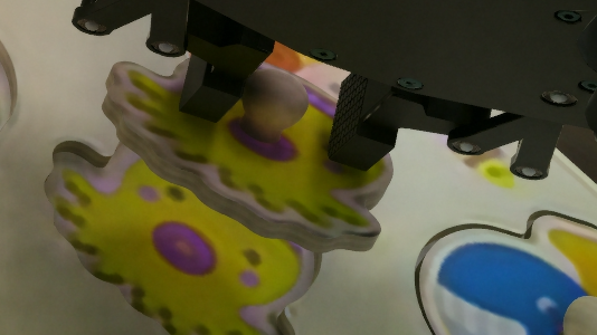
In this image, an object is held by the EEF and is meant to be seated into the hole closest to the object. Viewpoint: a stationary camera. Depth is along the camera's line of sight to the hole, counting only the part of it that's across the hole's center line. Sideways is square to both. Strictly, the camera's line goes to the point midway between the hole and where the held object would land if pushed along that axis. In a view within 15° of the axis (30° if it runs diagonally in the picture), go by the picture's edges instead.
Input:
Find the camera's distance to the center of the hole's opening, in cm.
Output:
47.3 cm
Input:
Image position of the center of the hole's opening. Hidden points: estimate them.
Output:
(191, 232)
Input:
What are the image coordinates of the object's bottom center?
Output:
(252, 152)
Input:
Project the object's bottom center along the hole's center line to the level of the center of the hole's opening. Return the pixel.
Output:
(189, 245)
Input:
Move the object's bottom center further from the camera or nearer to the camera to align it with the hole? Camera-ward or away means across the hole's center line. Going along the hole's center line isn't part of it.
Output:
Further
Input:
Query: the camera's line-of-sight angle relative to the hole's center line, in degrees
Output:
47
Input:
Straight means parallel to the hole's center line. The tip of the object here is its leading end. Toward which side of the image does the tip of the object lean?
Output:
Right
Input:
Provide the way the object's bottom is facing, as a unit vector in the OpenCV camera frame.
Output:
[-0.40, 0.79, 0.46]
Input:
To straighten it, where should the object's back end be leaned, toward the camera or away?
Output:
It should be leaned toward the camera.
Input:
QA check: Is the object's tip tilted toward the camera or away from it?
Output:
The tip is tilted 11° toward the camera.
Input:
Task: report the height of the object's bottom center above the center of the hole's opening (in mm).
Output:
29.1
